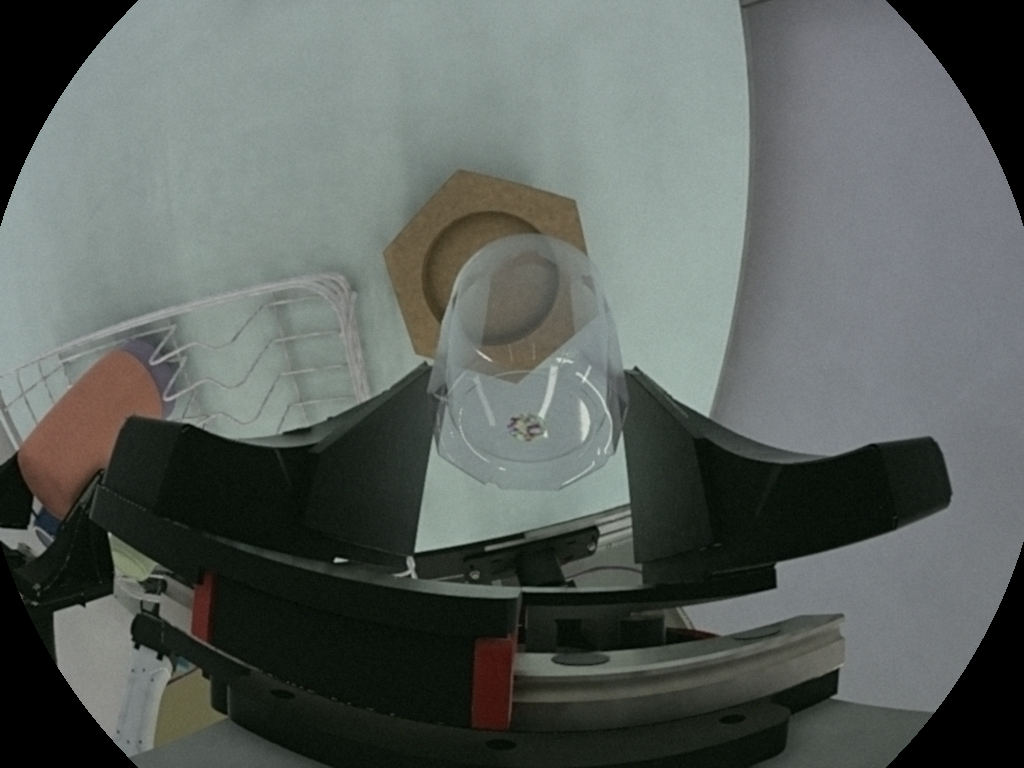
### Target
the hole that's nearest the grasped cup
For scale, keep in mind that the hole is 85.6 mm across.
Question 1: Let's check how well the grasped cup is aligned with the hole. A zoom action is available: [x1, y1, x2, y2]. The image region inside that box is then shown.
[310, 80, 700, 470]
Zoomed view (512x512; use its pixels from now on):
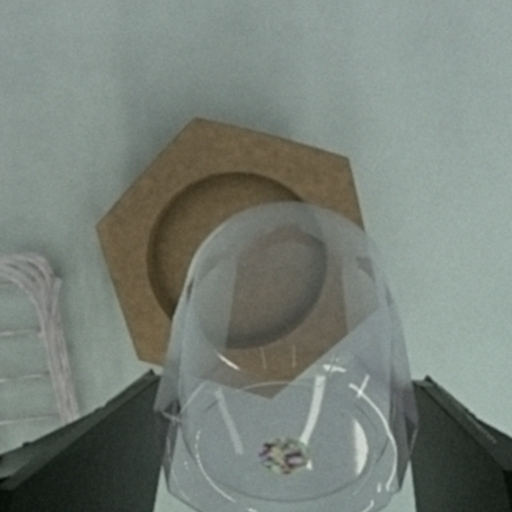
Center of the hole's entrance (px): (234, 262)
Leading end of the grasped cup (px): (288, 300)
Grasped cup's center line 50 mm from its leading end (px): (286, 371)
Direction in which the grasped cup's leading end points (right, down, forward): [0.06, -0.61, 0.79]

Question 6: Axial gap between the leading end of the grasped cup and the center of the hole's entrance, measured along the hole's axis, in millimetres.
Hard to tell from nearly end-on: probably 28 to 52 mm. A look from the side would settle it.
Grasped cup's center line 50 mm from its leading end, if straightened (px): (282, 338)
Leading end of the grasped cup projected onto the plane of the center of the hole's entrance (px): (291, 283)

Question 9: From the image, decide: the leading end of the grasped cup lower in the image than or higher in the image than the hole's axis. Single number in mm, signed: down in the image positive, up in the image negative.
9.3

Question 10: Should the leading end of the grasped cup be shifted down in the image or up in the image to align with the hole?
Up

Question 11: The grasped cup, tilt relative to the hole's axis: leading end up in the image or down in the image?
Up

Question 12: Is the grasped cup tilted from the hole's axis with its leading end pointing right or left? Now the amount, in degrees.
Left, 1.4°
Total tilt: 12.8°
